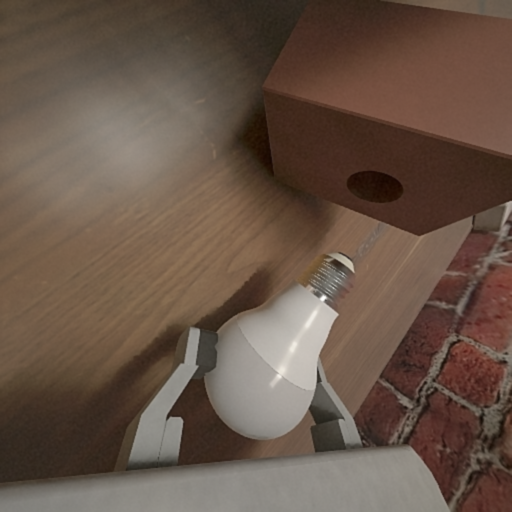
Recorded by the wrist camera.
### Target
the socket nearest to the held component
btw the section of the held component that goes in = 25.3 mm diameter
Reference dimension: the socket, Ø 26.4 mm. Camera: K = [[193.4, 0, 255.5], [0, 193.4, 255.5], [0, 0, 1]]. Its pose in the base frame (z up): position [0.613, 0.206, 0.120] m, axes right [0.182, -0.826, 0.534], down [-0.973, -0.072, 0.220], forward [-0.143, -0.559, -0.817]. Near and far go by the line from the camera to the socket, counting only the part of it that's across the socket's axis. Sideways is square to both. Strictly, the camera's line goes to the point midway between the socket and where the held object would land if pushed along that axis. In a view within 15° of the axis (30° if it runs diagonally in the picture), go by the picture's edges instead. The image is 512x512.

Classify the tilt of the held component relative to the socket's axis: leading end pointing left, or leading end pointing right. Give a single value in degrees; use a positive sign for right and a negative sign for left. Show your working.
Leading end at [345, 255]
50 mm back along its center line: [289, 327]
If it were straight, that would be at [305, 339]
The difference has a component of 19.4 px left
At about 1.98 px/mm, that's 19.4 / 1.98 = 9.8 mm
Its back end leans asin(9.8 / 50) = 11° that way, so its leading end points right
Answer: +11
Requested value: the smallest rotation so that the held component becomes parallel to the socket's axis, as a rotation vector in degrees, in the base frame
[3, 9, 6]
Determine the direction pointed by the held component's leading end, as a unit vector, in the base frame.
[0.88, -0.45, 0.16]
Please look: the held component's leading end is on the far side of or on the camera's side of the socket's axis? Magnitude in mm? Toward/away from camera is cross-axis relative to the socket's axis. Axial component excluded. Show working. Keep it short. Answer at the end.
Leading end at [345, 255], socket at [372, 188]
Gap along the axis ≈ 34.8 mm
Pushed straight in, it lands at [372, 200]
Its miss has a component of 12.1 px away from the camera
Scale that way ≈ 1.08 px/mm
Offset = 12.1 / 1.08 = 11.2 mm
Answer: Far side, 11.2 mm
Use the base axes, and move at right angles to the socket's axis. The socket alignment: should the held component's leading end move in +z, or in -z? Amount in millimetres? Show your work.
Move right ≈ -2.5 mm, along [-0.19, -0.51, 0.84]
Move away from the camera ≈ -11.2 mm, along [-0.29, -0.79, -0.54]
z: -2.5 × 0.84 + -11.2 × -0.54 = 3.9 mm
Answer: +z, 3.9 mm
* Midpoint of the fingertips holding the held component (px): [256, 343]
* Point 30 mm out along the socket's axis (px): [347, 240]
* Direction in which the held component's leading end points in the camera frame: [0.62, -0.79, -0.01]
